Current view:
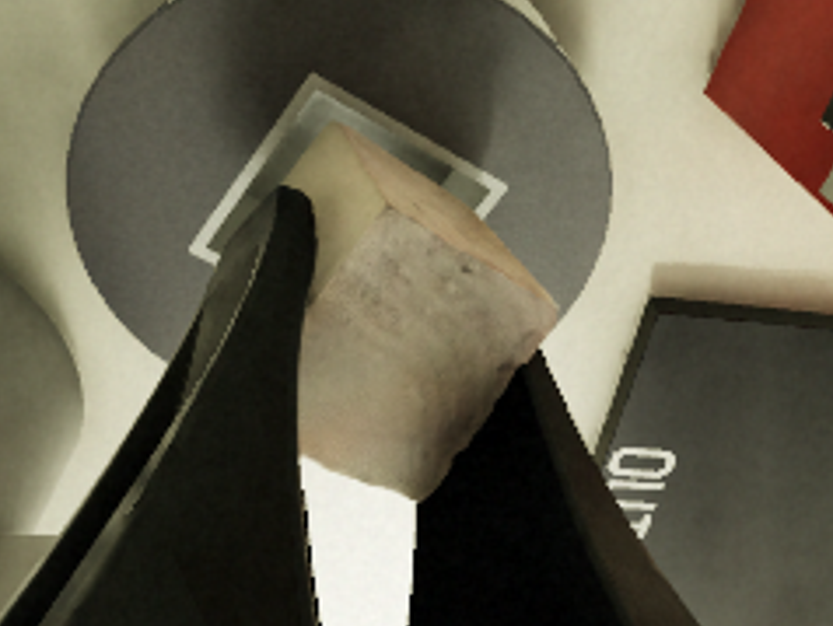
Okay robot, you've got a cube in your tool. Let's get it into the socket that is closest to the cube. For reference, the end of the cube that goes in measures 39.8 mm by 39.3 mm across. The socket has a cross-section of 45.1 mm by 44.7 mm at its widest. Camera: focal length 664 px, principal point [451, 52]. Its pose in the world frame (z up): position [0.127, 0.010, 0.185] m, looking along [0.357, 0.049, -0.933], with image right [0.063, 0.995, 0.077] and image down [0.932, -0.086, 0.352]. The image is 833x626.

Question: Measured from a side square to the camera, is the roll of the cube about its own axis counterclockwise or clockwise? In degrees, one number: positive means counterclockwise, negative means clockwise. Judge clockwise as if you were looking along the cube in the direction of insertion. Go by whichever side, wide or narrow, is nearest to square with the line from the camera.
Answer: 31
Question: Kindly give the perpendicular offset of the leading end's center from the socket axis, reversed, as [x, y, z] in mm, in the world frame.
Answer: [0.1, -0.2, 0.0]
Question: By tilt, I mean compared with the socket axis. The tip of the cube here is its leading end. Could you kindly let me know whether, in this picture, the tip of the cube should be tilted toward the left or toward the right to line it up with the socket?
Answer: The tip should be tilted toward the right.
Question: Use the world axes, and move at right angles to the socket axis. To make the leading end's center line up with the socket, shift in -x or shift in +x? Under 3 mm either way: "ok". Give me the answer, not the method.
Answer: ok
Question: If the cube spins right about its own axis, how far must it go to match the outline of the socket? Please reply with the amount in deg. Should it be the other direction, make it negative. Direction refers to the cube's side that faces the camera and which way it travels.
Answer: -7
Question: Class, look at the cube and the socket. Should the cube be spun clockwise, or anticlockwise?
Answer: anticlockwise
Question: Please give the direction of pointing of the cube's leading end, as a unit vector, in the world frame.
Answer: [0.10, -0.29, -0.95]
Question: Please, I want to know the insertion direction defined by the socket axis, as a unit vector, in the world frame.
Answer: [0.00, 0.00, -1.00]
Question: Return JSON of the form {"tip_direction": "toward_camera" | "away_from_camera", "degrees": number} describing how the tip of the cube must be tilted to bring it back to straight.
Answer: {"tip_direction": "toward_camera", "degrees": 10}
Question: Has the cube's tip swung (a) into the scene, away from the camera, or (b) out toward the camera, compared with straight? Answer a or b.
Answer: a
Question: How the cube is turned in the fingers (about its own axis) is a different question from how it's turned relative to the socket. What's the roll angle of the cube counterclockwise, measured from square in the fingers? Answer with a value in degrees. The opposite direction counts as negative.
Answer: -6
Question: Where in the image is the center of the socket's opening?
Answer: [348, 218]
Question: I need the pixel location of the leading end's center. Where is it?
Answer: [347, 240]
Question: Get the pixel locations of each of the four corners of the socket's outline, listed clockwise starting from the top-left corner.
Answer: [312, 87], [492, 189], [379, 330], [205, 247]
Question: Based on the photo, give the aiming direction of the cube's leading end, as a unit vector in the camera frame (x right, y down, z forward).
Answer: [-0.36, -0.21, 0.91]
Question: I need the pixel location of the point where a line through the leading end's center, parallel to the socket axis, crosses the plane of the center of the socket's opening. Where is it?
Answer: [349, 218]
